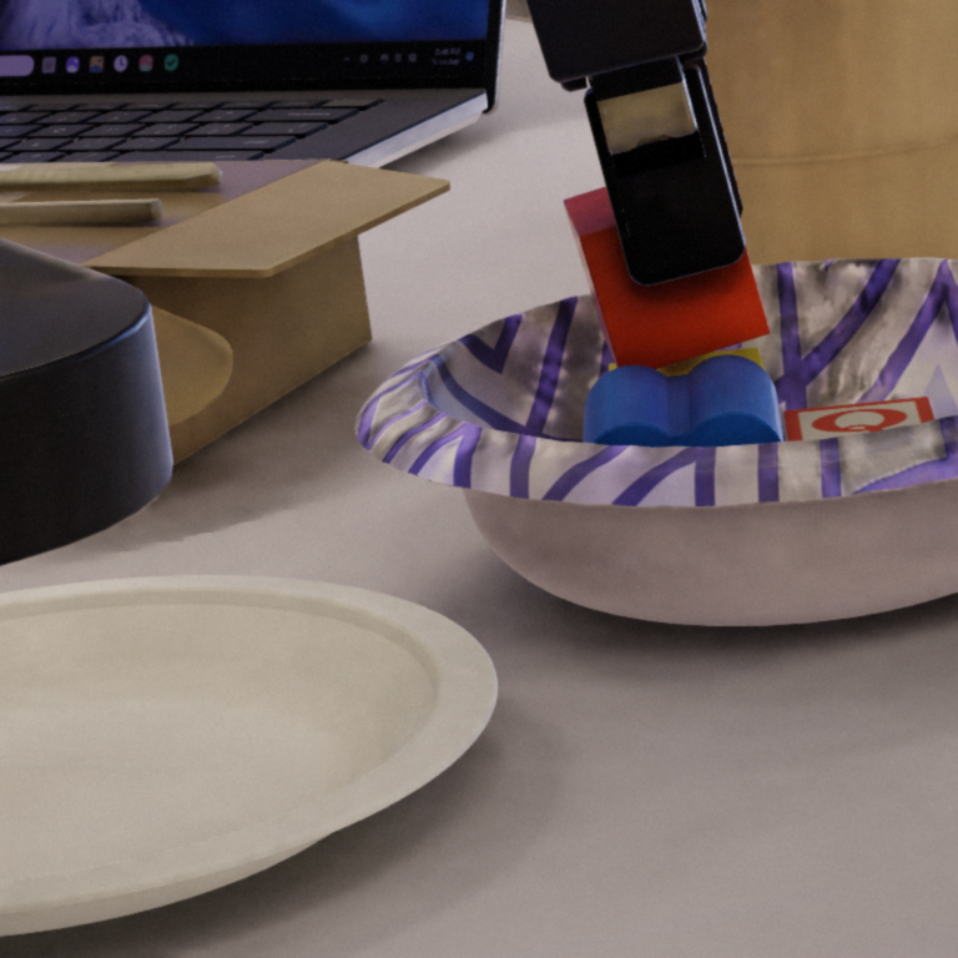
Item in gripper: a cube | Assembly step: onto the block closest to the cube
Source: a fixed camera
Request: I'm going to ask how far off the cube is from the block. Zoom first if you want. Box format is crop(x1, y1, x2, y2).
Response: crop(530, 180, 830, 480)
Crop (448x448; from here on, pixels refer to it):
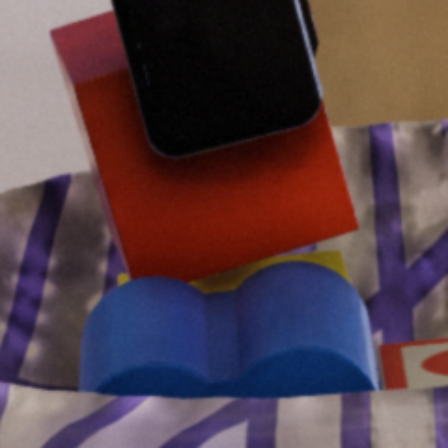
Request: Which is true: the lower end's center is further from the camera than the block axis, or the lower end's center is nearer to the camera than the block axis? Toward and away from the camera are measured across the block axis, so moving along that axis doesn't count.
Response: further
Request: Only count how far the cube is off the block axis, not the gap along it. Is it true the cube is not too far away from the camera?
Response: No
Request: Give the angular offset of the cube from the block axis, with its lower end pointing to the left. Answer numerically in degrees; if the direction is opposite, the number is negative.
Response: -10
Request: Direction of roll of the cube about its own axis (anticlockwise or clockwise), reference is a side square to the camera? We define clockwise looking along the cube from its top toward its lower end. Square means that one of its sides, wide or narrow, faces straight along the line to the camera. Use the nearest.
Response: anticlockwise
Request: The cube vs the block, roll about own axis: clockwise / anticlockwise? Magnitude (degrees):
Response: 4° anticlockwise
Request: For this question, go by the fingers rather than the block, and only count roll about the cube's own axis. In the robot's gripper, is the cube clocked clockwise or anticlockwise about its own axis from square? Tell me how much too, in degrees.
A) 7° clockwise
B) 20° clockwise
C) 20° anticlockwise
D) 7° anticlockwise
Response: D
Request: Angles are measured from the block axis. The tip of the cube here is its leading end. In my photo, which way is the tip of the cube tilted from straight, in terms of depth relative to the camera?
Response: Away from the camera
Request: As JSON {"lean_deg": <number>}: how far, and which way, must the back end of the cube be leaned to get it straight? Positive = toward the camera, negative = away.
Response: {"lean_deg": -3}
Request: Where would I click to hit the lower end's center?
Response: (233, 233)
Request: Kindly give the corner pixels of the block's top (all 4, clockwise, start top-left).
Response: (115, 272), (342, 246), (359, 305), (123, 331)
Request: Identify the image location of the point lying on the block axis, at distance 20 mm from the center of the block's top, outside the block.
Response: (218, 134)
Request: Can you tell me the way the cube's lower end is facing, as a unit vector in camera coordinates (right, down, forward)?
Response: [0.29, 0.90, 0.32]
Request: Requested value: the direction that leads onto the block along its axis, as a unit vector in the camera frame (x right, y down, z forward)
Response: [0.12, 0.95, 0.28]
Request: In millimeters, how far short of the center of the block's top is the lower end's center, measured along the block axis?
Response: 6 mm
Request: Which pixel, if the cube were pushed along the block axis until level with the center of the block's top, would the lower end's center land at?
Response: (238, 279)
